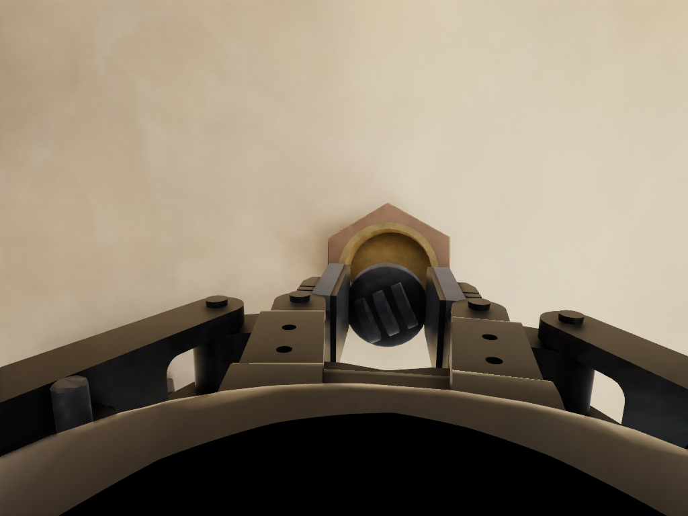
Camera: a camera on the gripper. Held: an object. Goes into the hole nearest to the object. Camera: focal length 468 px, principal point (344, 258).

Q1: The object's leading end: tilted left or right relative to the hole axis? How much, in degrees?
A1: 4.8° left
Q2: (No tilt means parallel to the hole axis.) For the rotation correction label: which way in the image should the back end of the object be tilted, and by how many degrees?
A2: Left, 4.8°
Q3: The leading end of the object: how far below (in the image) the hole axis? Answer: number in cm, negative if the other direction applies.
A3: 0.98
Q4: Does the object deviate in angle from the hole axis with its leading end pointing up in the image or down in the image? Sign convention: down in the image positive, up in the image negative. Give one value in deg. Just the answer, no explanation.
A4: -12.4
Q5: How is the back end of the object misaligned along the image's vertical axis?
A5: Tilted down
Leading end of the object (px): (386, 301)
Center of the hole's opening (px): (387, 272)
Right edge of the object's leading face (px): (426, 300)
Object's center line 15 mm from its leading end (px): (386, 313)
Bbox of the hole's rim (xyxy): [344, 229, 431, 316]
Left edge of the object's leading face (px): (346, 301)
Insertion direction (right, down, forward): [0.18, 0.05, 0.98]
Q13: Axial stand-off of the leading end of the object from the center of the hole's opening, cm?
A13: Can't tell exactly when looking along the axis: roughly 0.00 to 1.70 cm. A look from the side would settle it.
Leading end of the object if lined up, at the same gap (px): (386, 272)
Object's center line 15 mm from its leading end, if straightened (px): (381, 303)
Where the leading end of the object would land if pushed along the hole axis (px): (387, 300)
